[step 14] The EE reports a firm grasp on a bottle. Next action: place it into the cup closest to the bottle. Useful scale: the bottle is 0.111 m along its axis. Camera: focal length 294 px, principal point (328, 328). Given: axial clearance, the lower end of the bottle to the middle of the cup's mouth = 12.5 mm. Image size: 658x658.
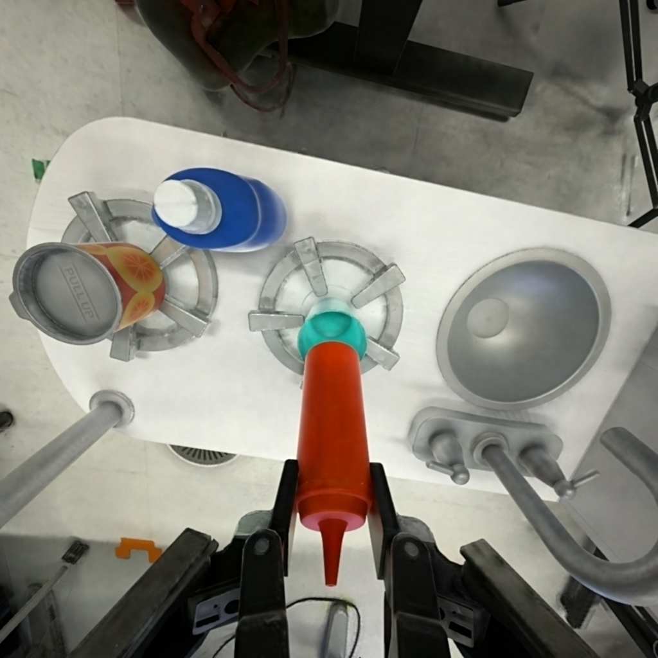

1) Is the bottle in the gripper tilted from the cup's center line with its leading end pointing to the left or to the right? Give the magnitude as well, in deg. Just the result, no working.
right, 2°

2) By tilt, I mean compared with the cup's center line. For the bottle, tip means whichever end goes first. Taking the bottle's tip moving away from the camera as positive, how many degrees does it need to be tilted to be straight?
22°

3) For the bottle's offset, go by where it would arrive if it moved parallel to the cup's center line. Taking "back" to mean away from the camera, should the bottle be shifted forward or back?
forward

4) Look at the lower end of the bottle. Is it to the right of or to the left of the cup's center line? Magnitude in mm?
left, 0.5 mm
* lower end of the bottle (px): (332, 360)
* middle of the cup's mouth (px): (332, 343)
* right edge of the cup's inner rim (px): (365, 342)
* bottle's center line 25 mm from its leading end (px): (332, 391)
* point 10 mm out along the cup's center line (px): (332, 349)
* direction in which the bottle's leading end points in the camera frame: [0.00, -0.64, 0.76]
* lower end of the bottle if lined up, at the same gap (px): (332, 350)
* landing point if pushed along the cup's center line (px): (331, 353)
